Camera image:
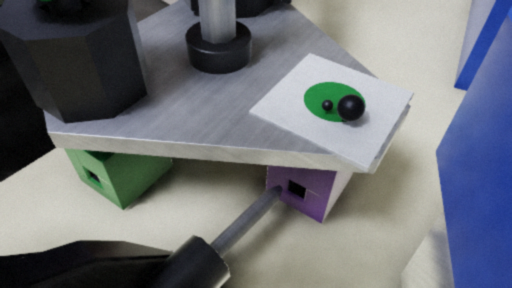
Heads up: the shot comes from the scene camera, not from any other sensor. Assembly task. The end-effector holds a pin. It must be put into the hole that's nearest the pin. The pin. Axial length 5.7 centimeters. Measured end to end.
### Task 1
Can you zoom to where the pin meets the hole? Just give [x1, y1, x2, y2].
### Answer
[200, 138, 350, 288]
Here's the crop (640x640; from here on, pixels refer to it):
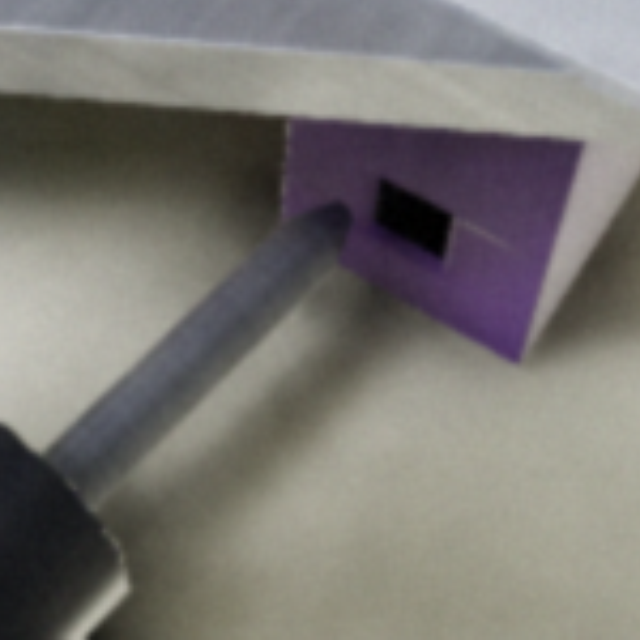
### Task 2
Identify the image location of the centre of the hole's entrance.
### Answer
(408, 222)
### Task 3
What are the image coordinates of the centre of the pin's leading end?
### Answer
(345, 209)
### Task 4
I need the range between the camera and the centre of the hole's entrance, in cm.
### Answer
11.8 cm
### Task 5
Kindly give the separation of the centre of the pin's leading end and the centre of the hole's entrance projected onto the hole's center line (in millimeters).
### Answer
4 mm
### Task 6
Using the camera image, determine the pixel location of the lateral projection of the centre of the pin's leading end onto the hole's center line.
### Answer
(382, 257)
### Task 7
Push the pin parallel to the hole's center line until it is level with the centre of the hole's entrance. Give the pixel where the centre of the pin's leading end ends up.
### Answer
(372, 175)
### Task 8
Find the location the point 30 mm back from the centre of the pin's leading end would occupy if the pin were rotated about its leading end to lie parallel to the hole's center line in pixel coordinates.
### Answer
(89, 531)
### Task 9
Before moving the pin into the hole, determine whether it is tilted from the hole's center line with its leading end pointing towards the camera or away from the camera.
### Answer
Towards
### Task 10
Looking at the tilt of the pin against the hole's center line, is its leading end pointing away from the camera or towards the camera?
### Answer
Towards
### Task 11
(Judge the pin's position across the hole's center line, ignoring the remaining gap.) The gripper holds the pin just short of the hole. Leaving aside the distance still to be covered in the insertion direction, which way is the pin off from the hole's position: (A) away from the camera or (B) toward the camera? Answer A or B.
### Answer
B
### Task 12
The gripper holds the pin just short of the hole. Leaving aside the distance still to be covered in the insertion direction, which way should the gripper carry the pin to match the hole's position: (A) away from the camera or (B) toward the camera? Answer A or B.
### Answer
A
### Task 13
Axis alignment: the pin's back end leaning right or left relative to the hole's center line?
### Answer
Left
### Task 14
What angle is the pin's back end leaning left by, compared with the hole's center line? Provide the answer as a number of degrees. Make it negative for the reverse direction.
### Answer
6
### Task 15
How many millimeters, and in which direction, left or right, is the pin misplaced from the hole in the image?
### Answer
4 mm, left
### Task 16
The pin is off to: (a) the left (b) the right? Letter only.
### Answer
a
